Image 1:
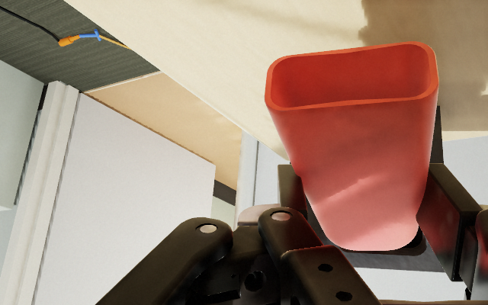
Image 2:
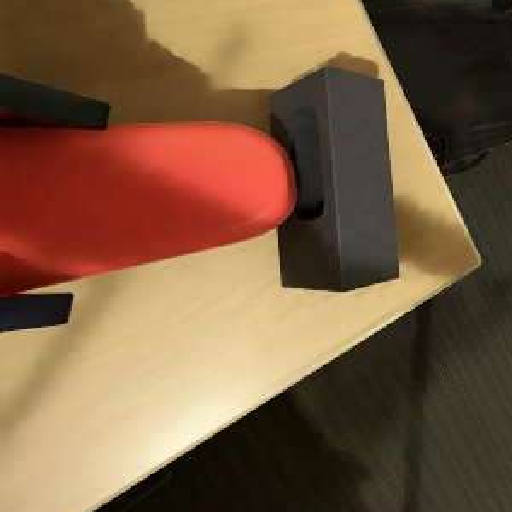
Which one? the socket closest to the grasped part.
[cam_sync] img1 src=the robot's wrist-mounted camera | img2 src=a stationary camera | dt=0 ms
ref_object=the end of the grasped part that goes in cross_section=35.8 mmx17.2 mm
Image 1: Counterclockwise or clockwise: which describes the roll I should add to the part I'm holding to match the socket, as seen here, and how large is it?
Clockwise, 3°.
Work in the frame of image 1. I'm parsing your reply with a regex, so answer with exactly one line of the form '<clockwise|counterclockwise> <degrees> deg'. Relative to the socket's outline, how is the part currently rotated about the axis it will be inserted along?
counterclockwise 3 deg
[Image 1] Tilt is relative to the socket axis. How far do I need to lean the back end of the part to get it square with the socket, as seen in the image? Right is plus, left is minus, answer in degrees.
6°
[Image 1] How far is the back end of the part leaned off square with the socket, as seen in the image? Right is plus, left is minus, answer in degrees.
-6°
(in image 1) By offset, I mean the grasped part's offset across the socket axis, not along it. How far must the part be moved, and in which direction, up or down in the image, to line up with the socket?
0.8 mm up
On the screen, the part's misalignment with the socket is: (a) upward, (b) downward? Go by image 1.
(b) downward
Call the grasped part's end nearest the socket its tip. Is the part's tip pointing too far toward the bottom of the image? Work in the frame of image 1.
Yes
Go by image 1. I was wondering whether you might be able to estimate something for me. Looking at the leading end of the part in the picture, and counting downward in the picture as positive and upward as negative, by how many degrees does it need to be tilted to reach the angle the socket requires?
-33°
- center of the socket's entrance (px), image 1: (381, 231)
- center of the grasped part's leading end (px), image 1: (371, 235)
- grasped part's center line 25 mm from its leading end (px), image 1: (367, 210)
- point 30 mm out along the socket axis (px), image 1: (386, 246)
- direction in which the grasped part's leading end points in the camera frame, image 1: [0.27, 0.52, 0.81]
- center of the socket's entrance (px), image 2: (305, 163)
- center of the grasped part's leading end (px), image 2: (291, 175)
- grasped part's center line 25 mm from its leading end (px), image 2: (189, 188)
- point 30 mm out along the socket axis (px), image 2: (181, 158)
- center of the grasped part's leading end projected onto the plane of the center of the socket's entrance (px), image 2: (307, 175)
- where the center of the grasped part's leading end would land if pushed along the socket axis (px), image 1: (371, 233)
